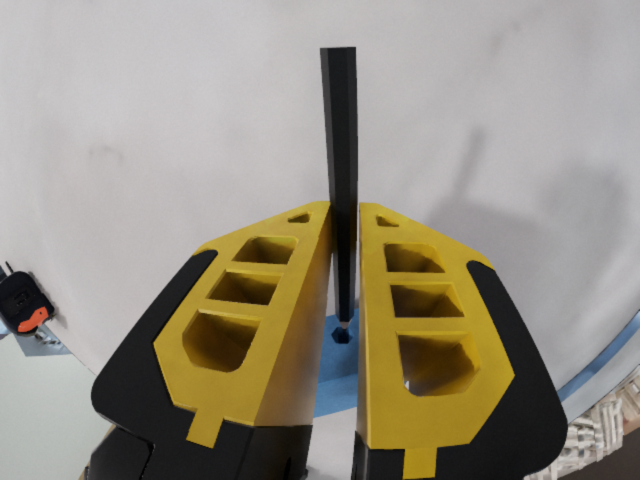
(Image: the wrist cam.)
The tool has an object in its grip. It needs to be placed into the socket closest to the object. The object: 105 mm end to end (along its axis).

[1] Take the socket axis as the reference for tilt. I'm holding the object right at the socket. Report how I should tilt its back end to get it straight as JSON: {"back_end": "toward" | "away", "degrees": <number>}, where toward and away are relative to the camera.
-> {"back_end": "away", "degrees": 2}

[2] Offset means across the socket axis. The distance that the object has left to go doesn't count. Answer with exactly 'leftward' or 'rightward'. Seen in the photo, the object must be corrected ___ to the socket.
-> leftward

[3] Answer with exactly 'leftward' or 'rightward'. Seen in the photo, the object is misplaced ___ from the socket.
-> rightward
